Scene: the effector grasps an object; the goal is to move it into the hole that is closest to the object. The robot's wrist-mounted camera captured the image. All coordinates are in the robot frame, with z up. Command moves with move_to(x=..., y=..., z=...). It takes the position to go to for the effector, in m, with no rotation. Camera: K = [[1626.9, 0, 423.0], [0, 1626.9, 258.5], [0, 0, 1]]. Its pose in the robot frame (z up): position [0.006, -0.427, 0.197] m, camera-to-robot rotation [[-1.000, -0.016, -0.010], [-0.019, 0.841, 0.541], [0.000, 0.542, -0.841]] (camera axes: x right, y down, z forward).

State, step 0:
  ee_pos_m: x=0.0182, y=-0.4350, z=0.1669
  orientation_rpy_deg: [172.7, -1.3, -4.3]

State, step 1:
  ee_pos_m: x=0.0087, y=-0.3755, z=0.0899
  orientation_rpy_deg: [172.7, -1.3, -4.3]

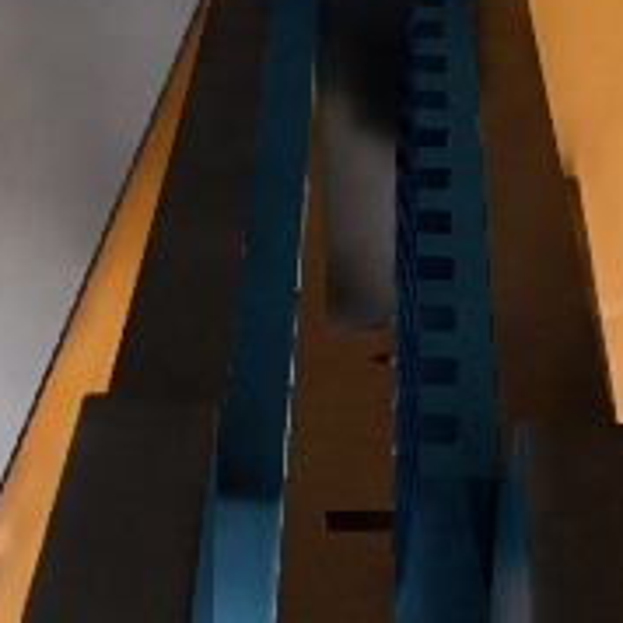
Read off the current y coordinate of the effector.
-0.3755
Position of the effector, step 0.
x=0.0182, y=-0.4350, z=0.1669
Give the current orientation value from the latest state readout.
[172.7, -1.3, -4.3]
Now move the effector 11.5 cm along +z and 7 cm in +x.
move_to(x=0.0787, y=-0.3755, z=0.2049)
